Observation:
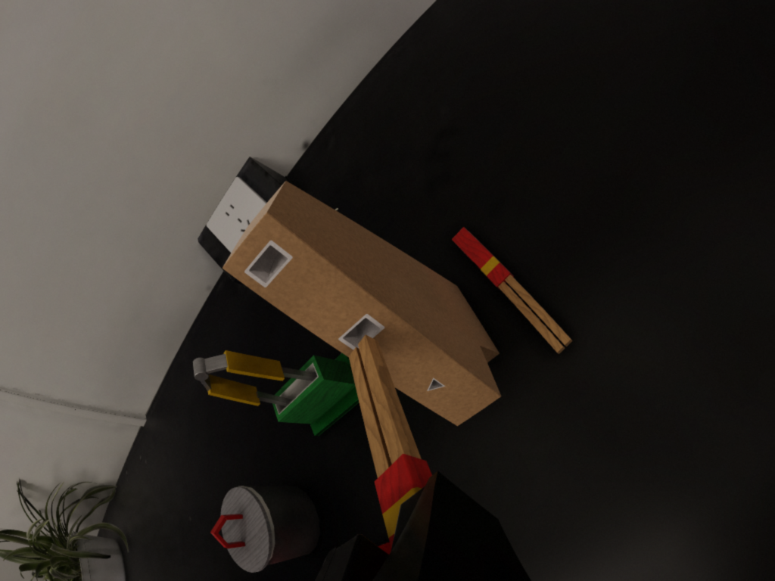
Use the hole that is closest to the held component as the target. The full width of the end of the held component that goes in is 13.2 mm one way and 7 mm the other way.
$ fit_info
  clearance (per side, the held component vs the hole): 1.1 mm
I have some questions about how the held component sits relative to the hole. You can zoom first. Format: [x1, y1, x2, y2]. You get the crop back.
[270, 280, 430, 440]
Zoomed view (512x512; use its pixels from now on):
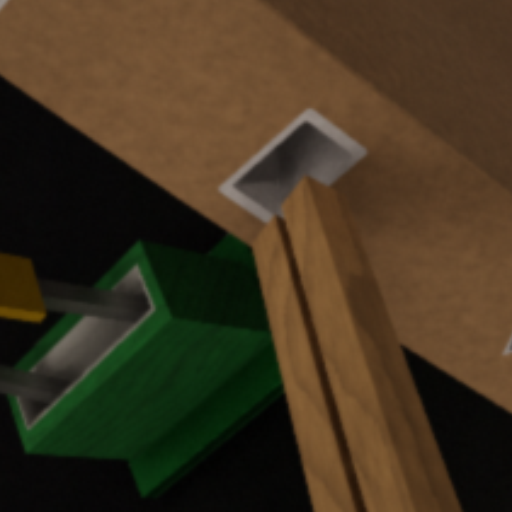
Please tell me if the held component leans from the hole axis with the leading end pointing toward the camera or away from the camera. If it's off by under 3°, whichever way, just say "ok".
away
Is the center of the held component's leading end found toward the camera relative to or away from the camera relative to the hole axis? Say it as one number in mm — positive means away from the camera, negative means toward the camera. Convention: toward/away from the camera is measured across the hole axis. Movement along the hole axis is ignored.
2.2
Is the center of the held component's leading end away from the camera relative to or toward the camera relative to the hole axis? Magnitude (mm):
away, 2.2 mm
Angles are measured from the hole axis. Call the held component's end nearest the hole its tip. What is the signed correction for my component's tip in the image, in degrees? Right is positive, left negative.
7°
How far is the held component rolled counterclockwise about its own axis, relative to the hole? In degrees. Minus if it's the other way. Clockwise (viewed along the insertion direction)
7
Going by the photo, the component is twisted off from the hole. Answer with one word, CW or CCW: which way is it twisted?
CCW
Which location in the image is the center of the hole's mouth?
(292, 170)
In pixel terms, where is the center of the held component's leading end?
(298, 220)
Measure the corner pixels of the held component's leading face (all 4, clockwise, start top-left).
(305, 173), (346, 195), (291, 264), (250, 244)
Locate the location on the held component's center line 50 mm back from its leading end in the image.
(374, 477)
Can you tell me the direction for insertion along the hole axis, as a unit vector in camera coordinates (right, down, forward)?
[-0.09, -0.52, 0.85]
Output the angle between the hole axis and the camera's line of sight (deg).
38°
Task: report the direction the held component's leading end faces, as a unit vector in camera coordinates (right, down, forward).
[-0.21, -0.41, 0.89]
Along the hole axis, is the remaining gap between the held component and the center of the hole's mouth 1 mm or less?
no
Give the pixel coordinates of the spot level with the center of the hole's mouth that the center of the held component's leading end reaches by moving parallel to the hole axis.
(296, 182)
